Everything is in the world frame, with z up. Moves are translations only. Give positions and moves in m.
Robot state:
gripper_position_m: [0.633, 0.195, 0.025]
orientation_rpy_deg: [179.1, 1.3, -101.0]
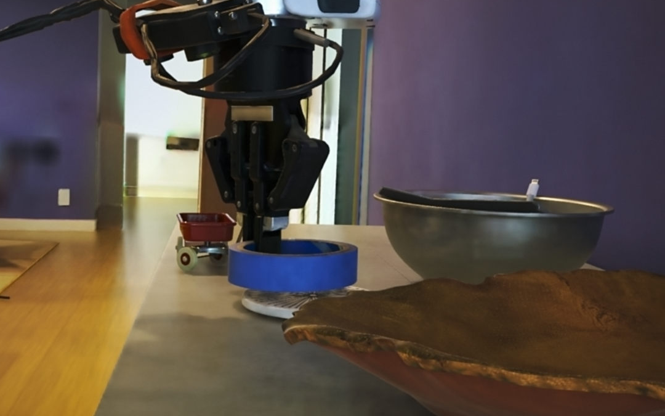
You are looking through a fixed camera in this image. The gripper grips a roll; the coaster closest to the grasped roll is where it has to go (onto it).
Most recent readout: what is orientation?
[179.1, 1.3, -101.0]
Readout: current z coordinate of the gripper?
0.025
